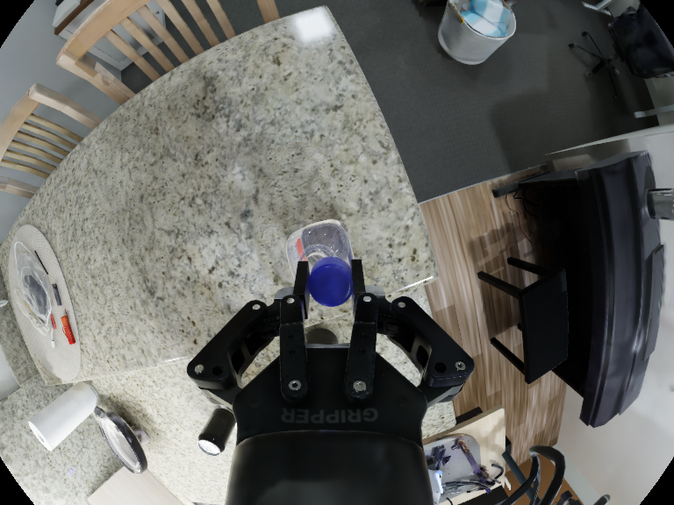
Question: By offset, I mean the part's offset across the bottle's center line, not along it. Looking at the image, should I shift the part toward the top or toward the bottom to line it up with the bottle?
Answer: Shift it toward the top of the image.
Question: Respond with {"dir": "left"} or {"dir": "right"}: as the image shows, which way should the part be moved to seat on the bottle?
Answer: {"dir": "left"}
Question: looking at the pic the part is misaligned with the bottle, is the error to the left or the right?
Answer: to the right
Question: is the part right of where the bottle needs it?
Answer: yes
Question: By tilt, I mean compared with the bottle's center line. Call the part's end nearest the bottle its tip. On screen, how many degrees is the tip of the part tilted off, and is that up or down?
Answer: 3°, up
